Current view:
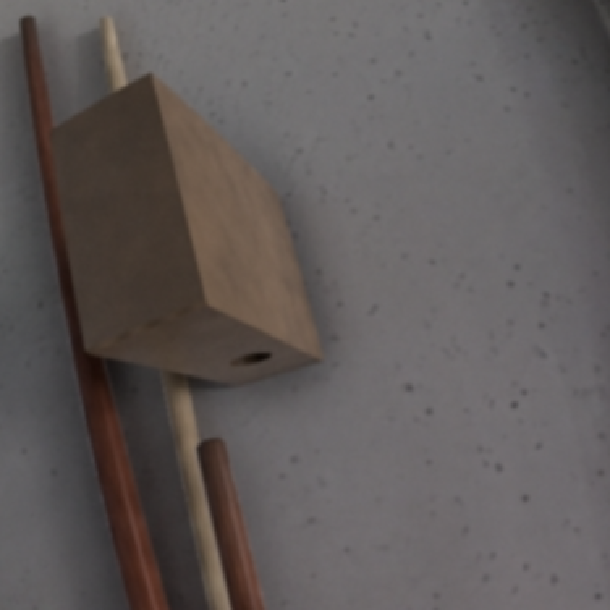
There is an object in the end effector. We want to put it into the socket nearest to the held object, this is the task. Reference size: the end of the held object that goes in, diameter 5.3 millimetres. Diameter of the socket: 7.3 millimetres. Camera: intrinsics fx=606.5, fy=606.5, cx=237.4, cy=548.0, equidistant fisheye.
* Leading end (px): (209, 440)
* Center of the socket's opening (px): (251, 359)
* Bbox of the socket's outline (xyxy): [229, 352, 272, 366]
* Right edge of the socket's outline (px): (272, 354)
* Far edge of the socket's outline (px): (251, 364)
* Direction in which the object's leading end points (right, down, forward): [-0.22, -0.97, -0.05]
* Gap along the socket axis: 12.5 mm

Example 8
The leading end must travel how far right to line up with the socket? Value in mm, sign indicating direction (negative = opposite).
9.5

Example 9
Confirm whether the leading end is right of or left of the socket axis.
Left

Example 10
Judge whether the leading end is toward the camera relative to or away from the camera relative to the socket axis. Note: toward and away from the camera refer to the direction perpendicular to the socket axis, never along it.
Toward
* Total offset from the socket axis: 10.8 mm
